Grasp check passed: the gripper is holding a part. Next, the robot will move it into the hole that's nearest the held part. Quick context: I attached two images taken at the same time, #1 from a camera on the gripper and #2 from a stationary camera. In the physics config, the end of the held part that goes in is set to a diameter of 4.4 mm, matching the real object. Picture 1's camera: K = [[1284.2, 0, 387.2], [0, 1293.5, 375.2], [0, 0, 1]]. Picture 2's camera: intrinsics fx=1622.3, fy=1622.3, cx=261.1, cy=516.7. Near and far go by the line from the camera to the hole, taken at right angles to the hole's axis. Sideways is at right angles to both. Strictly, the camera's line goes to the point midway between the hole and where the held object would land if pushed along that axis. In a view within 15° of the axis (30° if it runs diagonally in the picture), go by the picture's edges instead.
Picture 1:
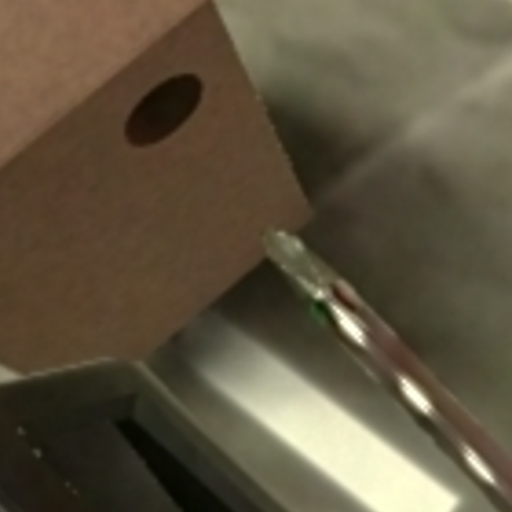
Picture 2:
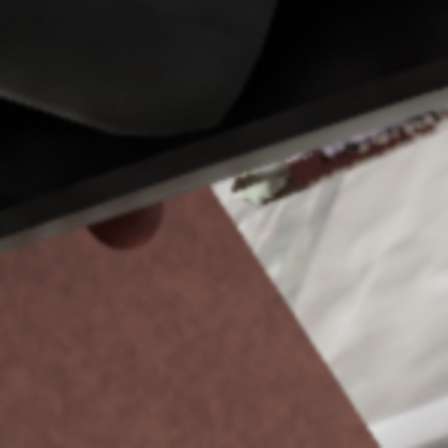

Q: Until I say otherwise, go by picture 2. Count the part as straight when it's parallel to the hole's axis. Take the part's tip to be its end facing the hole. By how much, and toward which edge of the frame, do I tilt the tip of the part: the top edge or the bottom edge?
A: 3° toward the top edge
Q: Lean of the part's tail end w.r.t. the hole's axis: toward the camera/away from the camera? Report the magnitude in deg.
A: 1° away
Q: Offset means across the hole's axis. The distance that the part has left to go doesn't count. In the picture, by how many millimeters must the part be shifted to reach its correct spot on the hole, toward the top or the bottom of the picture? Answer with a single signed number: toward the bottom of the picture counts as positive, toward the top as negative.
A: -3.0 mm
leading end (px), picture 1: (265, 230)
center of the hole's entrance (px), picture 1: (164, 110)
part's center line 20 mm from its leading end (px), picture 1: (396, 369)
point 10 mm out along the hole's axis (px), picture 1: (224, 180)
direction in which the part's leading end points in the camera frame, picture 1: [-0.66, -0.70, 0.27]
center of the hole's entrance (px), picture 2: (119, 198)
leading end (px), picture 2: (235, 191)
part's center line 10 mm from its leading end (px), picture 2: (307, 159)
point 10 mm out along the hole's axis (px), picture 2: (179, 175)
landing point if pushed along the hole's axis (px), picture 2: (138, 225)
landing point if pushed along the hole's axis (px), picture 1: (172, 123)
